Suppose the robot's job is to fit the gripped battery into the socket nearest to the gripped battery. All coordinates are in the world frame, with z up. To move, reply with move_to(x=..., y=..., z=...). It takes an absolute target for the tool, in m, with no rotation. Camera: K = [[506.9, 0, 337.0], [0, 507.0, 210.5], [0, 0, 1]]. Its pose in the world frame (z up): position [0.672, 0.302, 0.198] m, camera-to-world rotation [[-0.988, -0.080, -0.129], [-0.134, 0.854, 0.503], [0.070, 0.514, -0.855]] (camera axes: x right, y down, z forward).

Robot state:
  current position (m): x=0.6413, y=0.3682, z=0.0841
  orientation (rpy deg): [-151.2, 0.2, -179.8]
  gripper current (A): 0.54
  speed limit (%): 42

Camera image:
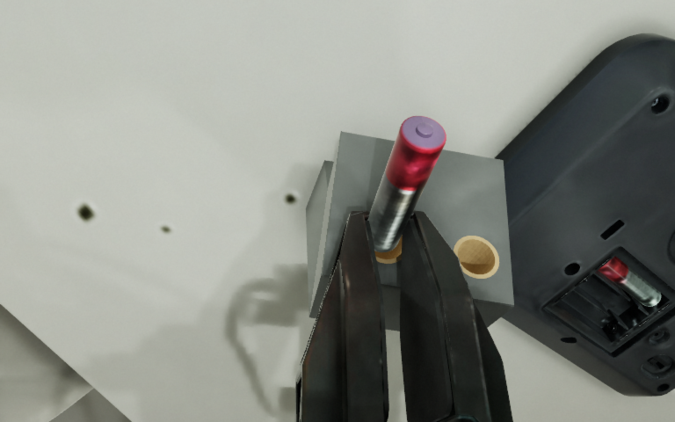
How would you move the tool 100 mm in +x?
move_to(x=0.7413, y=0.3682, z=0.0841)
